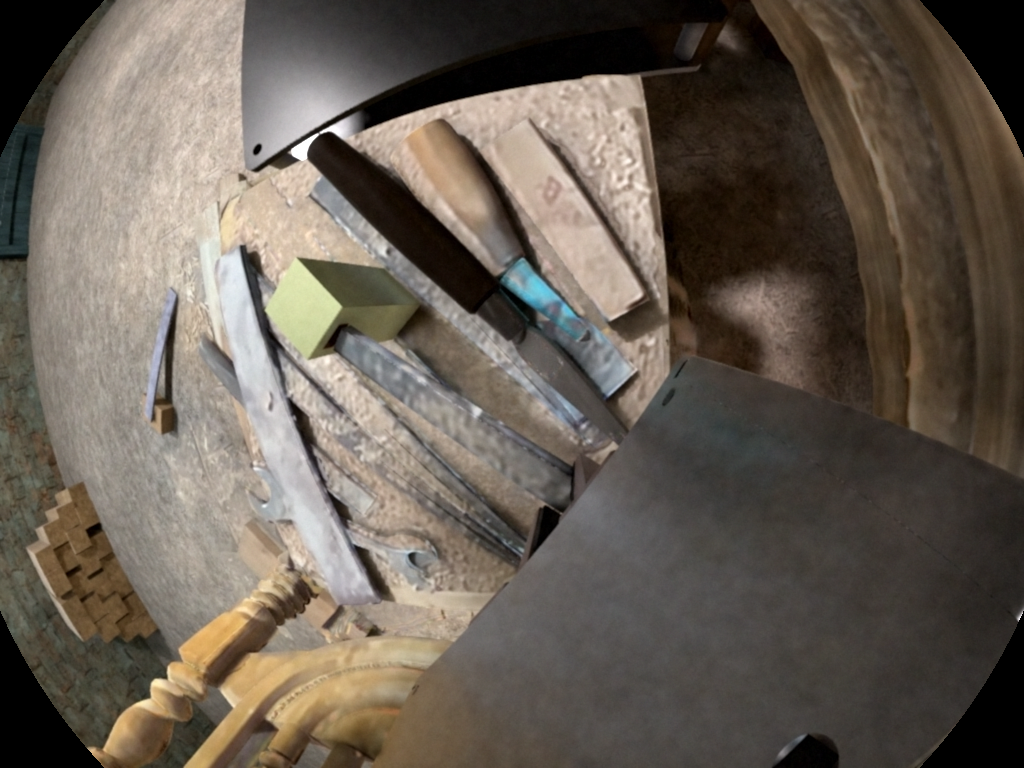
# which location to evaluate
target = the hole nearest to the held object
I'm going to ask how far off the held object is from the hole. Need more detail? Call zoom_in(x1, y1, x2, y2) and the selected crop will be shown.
zoom_in(260, 290, 400, 430)
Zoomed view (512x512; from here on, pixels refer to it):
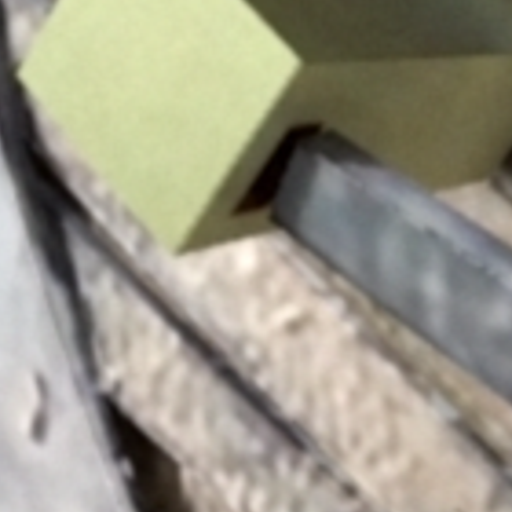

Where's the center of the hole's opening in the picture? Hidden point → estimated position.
(277, 168)

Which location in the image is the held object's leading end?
(295, 171)

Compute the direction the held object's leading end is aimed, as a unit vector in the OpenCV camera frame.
[-0.84, -0.54, 0.05]

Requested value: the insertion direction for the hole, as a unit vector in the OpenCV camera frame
[-0.72, -0.69, -0.03]

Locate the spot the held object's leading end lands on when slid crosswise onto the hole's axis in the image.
(288, 180)

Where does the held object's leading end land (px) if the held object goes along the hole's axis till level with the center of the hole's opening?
(284, 159)

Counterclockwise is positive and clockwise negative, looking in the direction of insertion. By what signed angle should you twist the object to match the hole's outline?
-12°

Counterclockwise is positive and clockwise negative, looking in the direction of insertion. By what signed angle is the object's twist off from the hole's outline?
+12°

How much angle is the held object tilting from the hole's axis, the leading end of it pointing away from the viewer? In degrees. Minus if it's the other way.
7

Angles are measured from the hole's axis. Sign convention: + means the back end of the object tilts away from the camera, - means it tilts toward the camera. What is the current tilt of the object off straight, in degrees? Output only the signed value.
-7

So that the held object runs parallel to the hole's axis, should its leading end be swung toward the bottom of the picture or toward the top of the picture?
up

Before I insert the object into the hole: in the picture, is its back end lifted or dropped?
Lifted

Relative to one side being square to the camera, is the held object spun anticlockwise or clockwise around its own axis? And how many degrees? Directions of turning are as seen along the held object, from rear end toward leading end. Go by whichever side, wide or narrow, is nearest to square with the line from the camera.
anticlockwise, 35°
